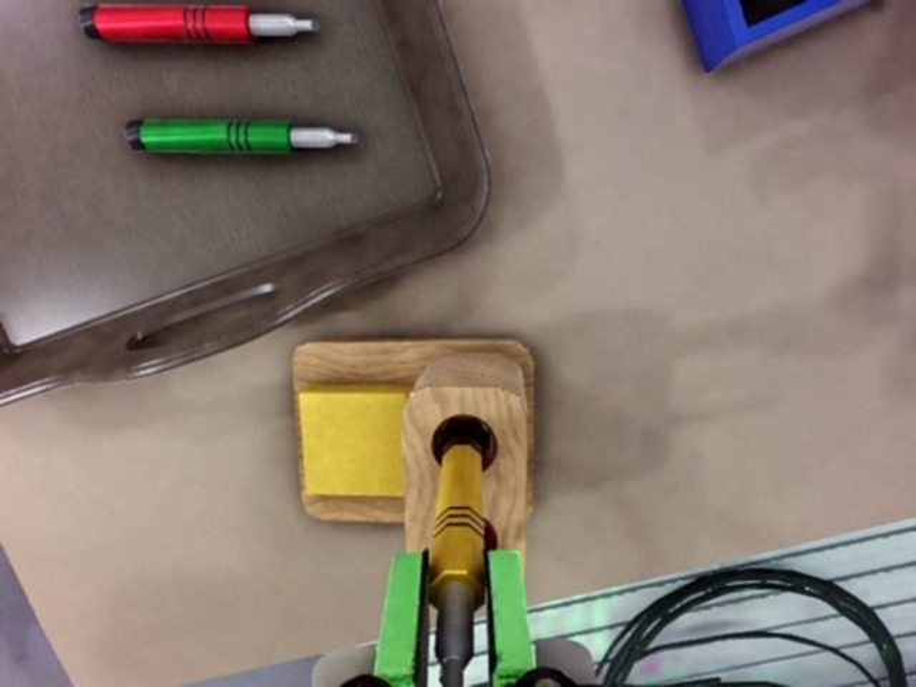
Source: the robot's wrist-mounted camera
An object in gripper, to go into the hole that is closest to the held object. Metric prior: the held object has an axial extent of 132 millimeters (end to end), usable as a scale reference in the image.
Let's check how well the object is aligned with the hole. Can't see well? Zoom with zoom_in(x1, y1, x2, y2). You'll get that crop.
zoom_in(370, 380, 530, 540)
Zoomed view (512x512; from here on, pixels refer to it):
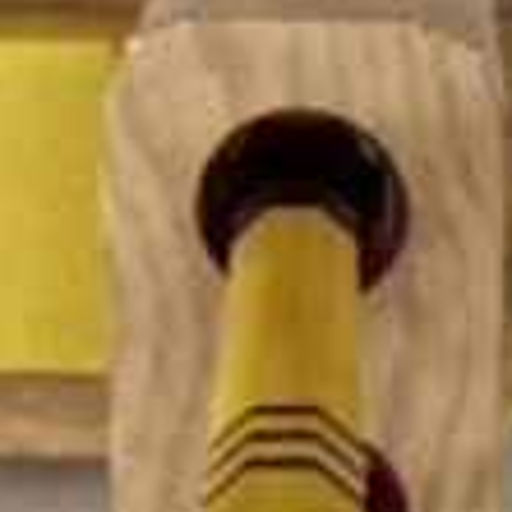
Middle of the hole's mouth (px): (301, 210)
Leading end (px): (296, 232)
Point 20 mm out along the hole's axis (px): (286, 281)
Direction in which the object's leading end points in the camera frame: [0.03, -0.25, 0.97]
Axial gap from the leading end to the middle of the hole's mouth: 7.0 mm
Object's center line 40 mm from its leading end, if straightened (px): (260, 402)
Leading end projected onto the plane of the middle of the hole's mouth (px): (301, 208)

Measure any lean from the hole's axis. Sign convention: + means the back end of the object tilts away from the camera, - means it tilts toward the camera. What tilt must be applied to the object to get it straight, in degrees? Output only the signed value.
-3

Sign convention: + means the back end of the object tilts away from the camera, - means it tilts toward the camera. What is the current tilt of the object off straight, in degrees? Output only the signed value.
+3

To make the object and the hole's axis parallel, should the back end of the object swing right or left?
Left

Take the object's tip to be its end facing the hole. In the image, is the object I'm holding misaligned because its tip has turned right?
No
